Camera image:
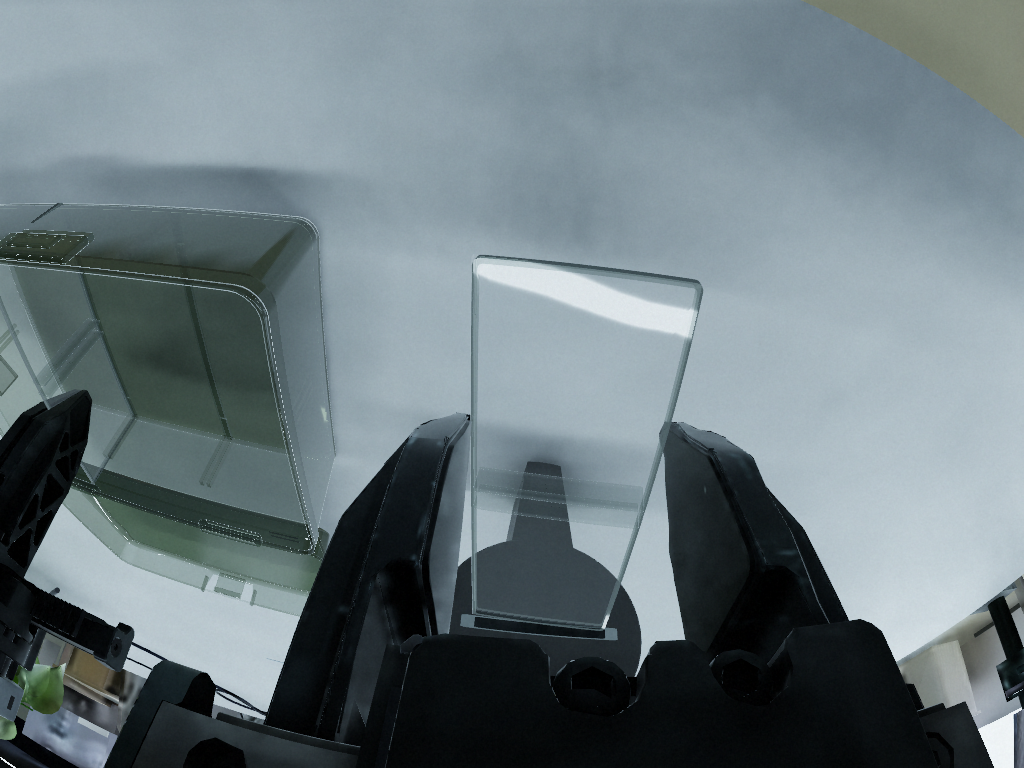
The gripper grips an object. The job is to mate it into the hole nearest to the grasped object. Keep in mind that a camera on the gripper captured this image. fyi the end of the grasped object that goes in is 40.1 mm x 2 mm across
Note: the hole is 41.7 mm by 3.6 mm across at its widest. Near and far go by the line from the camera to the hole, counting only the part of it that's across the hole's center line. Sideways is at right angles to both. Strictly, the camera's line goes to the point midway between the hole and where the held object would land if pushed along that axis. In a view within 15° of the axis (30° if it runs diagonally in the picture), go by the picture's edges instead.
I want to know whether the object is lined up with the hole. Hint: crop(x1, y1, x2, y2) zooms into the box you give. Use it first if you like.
crop(410, 168, 1010, 768)
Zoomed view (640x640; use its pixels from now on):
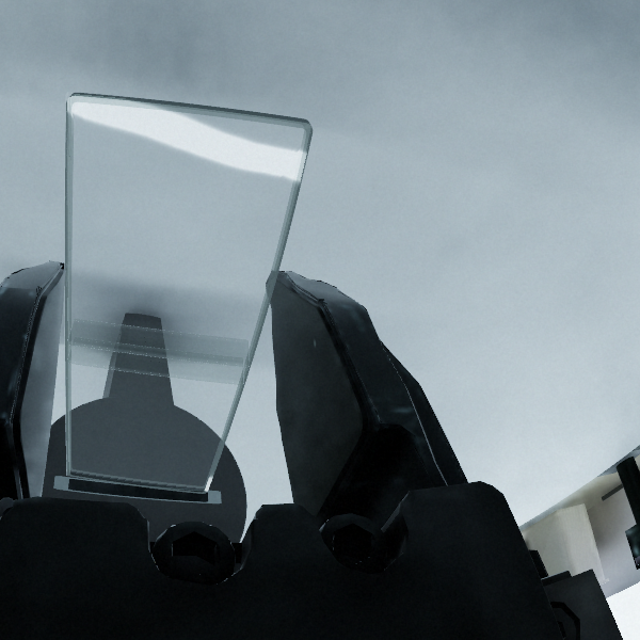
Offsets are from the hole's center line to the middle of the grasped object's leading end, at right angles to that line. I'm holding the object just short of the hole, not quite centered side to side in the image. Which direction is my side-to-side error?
Leftward.
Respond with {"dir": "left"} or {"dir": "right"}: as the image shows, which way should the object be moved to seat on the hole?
{"dir": "right"}
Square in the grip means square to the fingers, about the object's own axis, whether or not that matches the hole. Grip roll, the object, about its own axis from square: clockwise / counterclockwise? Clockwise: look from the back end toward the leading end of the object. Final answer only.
clockwise
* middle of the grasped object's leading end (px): (136, 483)
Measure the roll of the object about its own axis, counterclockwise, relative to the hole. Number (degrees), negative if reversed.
-7
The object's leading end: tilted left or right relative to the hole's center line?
right
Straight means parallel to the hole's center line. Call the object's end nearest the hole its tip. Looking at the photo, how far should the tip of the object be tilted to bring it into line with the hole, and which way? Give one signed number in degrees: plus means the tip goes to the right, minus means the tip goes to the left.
-11°
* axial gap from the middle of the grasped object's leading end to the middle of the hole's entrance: 5.1 mm
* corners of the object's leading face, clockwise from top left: (69, 470), (205, 488), (205, 494), (68, 476)
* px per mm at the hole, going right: 3.4
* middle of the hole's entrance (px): (139, 491)
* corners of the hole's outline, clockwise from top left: (69, 478), (207, 491), (208, 502), (68, 489)
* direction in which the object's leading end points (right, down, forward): [-0.05, 0.84, 0.54]
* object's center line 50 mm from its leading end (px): (155, 366)
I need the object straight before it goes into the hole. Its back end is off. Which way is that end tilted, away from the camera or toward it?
Away from the camera.
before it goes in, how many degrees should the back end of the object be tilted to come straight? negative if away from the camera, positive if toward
+4°
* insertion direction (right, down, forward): [-0.17, 0.73, 0.66]
